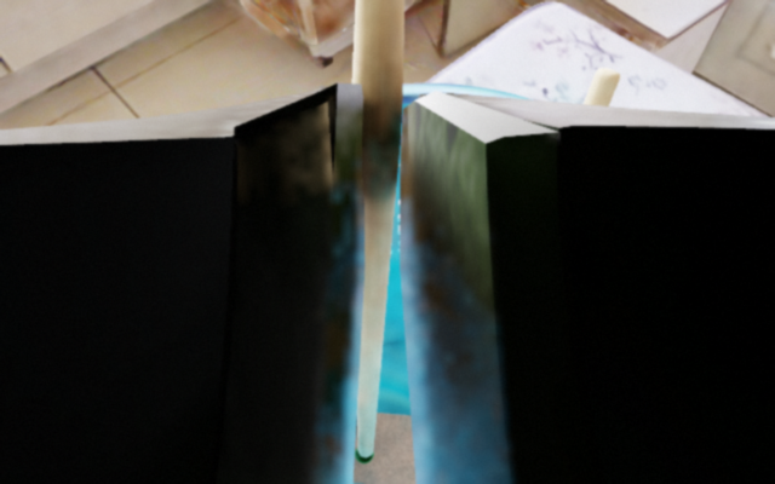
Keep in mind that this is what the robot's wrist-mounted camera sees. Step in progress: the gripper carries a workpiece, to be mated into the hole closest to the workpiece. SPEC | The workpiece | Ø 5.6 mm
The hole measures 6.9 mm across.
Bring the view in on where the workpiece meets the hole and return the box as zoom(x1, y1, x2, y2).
zoom(320, 354, 450, 484)
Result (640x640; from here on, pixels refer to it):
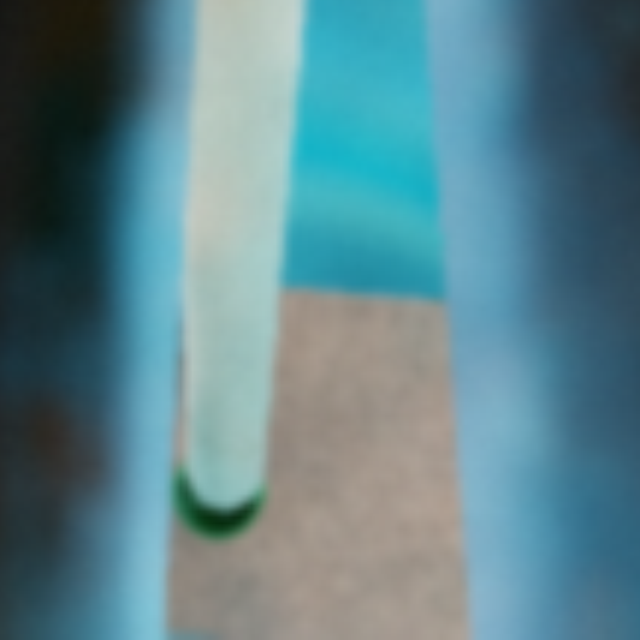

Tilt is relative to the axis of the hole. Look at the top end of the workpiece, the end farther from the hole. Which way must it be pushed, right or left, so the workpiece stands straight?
Left

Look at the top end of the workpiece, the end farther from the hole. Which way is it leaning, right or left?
Right

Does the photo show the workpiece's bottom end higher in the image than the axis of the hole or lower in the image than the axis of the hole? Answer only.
lower

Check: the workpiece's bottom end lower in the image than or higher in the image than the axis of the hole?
lower

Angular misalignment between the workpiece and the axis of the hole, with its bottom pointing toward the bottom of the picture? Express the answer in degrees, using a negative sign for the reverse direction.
1

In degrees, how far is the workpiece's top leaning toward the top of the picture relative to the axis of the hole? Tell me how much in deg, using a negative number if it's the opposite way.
1

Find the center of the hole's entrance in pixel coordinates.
(219, 490)

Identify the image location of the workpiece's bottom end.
(225, 472)

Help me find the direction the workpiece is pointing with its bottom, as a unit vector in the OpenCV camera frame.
[-0.04, 0.52, 0.85]

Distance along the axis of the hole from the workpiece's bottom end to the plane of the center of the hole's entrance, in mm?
Unclear from nearly end-on: about 14 to 40 mm. A look from the side would help.

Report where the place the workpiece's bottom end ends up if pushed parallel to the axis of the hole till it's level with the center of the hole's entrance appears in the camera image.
(248, 538)
